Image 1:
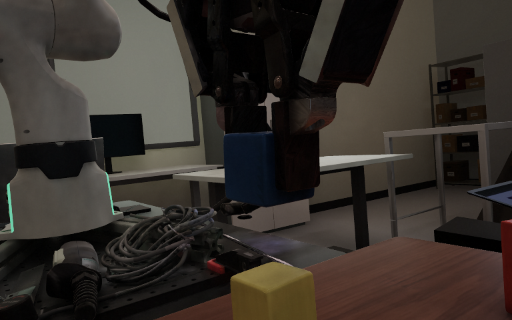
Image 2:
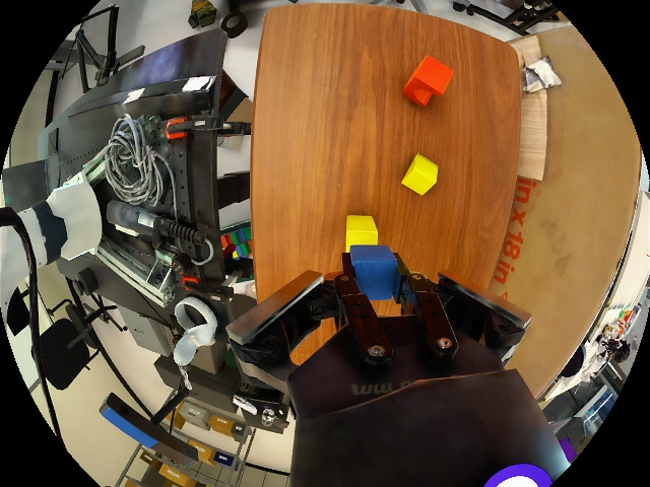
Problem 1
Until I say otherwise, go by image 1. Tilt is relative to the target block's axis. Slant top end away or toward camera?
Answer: away
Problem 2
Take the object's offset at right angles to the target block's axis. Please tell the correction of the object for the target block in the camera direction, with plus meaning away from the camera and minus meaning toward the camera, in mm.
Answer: +2 mm
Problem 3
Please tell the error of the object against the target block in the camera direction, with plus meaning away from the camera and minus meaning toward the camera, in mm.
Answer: -2 mm
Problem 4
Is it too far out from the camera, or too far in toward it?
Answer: Too far in toward the camera, 2 mm.
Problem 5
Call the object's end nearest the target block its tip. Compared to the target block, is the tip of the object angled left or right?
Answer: Left.
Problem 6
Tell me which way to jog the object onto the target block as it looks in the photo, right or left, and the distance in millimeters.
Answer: Left, 2 millimeters
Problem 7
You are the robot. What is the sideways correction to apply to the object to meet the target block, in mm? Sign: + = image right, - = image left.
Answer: -2 mm
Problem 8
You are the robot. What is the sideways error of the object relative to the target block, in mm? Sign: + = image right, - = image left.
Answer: +2 mm
